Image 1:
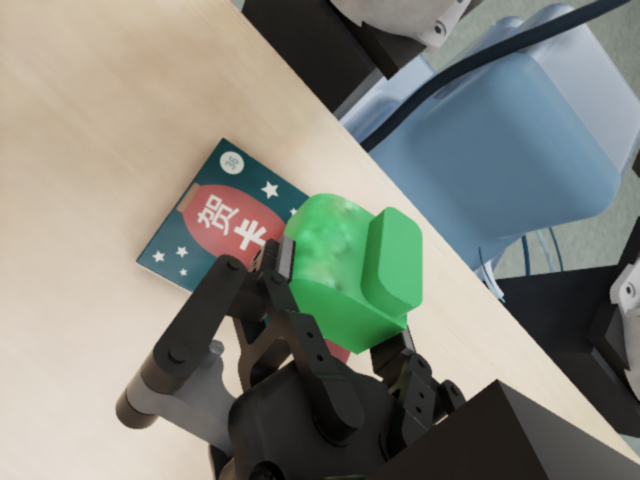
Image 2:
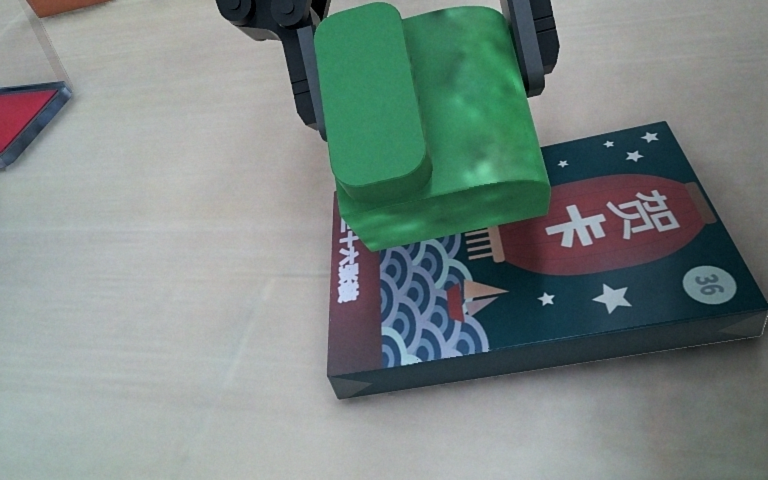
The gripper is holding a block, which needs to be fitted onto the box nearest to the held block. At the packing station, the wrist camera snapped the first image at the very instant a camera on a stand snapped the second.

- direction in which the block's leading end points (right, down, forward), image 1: [-0.54, 0.52, 0.66]
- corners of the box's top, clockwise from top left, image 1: (222, 135), (392, 251), (342, 374), (134, 261)
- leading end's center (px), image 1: (320, 283)
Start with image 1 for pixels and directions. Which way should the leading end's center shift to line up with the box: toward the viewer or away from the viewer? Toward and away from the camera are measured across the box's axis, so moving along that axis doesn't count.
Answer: toward
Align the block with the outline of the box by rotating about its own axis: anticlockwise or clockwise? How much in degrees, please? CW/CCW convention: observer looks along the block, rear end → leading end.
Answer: 1° clockwise
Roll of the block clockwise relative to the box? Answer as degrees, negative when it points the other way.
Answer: -1
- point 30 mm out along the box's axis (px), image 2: (501, 181)
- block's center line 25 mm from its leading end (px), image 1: (346, 263)
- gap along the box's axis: 36.2 mm
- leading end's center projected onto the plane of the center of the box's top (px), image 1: (297, 288)
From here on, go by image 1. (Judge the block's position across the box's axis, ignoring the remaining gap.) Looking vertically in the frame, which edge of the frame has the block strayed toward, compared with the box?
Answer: The bottom edge
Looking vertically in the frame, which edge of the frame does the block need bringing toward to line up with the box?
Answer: The top edge
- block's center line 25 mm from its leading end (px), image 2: (431, 121)
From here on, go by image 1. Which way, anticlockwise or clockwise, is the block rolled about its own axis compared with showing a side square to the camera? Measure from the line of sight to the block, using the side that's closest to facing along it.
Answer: anticlockwise
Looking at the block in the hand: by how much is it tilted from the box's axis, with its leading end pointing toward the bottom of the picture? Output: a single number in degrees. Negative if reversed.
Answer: 16
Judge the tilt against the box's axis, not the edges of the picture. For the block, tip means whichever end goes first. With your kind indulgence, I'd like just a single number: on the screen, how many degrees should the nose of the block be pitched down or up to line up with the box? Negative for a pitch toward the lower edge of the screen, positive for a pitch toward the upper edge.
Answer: +16°
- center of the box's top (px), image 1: (282, 255)
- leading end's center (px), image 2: (441, 154)
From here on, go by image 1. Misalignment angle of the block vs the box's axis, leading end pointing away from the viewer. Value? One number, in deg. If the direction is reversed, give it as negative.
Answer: -18
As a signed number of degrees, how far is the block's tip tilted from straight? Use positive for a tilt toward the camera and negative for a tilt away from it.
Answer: +18°
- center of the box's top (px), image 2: (510, 237)
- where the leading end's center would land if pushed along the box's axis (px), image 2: (457, 220)
